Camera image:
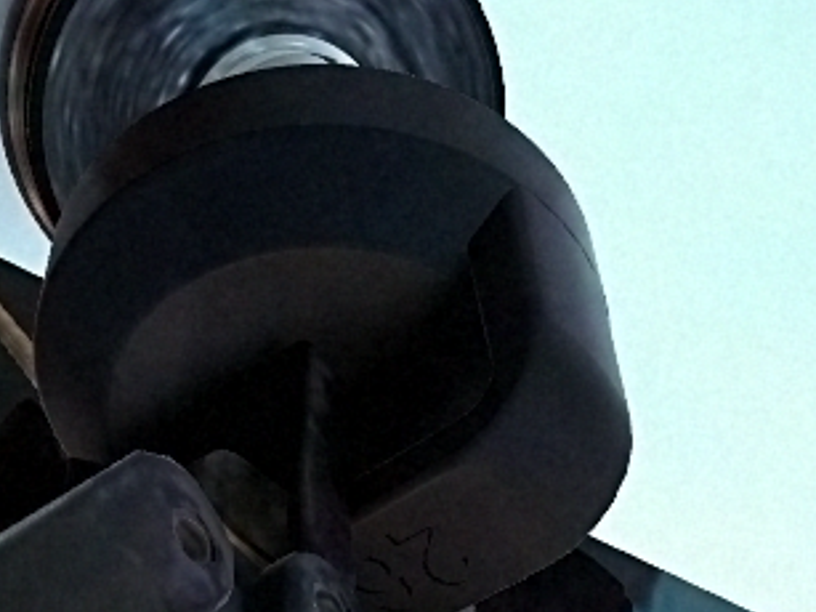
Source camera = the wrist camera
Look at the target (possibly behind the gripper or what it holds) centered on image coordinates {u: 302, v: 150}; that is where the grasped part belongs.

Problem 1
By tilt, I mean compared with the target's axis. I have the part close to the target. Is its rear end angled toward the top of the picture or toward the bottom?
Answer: Bottom

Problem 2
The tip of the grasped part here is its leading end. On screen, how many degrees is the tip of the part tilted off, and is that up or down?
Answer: 20°, up

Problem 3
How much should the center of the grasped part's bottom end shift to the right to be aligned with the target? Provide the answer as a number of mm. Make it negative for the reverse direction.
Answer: 0.9

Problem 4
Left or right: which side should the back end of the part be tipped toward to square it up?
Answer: Right

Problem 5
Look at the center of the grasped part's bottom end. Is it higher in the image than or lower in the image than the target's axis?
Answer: Lower

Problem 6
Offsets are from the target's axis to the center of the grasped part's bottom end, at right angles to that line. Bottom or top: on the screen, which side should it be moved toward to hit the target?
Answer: top

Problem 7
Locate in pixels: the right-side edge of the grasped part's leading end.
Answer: (592, 317)

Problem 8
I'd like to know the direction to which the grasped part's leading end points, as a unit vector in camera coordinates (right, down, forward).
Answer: [-0.05, -0.62, 0.78]

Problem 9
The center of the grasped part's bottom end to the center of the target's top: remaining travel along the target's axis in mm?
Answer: 18.2 mm

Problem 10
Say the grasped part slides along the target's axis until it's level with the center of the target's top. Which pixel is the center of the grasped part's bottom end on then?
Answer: (298, 270)

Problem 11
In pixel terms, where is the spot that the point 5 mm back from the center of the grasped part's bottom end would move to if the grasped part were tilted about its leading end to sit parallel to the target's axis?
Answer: (333, 316)
